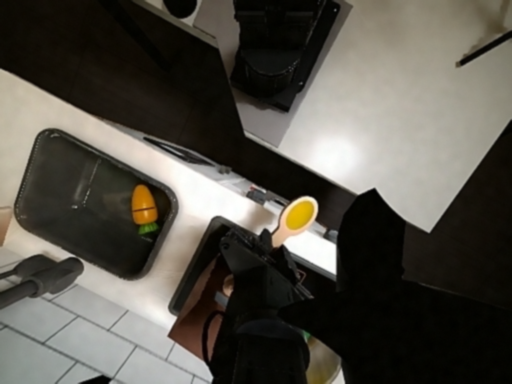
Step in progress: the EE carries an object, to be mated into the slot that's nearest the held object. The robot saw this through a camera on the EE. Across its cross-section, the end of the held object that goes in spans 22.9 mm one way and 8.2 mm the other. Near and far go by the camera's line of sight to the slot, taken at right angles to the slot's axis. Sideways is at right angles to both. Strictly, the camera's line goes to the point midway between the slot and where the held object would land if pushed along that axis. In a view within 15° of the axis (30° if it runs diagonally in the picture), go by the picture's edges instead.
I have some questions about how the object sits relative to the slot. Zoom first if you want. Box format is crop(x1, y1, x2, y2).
crop(180, 230, 280, 330)
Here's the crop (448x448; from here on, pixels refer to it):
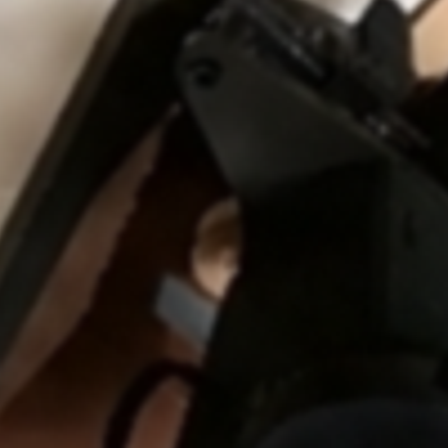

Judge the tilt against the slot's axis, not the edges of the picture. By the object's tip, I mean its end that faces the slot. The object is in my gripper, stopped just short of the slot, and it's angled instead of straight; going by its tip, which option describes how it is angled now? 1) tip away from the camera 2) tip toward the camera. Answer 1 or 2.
2

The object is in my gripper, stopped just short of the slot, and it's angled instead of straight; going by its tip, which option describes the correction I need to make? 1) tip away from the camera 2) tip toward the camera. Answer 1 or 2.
1

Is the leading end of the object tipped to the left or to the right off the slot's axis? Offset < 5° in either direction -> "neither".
neither

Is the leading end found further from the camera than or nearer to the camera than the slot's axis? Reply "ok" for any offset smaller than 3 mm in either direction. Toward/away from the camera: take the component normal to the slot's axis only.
Further

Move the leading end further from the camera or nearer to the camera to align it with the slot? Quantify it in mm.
Nearer, 8.9 mm

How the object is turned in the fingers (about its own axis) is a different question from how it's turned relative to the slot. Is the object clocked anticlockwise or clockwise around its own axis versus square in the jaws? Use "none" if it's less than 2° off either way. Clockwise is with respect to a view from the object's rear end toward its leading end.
Anticlockwise

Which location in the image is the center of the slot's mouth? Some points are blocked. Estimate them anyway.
(201, 322)

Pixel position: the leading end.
(208, 278)

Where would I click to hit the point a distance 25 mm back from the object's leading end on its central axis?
(271, 210)

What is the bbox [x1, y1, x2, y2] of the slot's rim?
[154, 273, 245, 373]

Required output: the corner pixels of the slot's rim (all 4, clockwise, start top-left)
(166, 273), (245, 332), (238, 373), (154, 311)

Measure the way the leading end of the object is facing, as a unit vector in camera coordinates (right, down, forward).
[-0.67, 0.74, 0.02]

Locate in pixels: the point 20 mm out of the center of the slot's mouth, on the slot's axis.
(252, 267)

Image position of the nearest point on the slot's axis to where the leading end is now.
(206, 317)

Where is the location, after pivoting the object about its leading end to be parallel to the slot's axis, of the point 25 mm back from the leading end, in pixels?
(268, 213)

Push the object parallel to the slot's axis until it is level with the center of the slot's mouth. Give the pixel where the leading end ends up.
(204, 283)
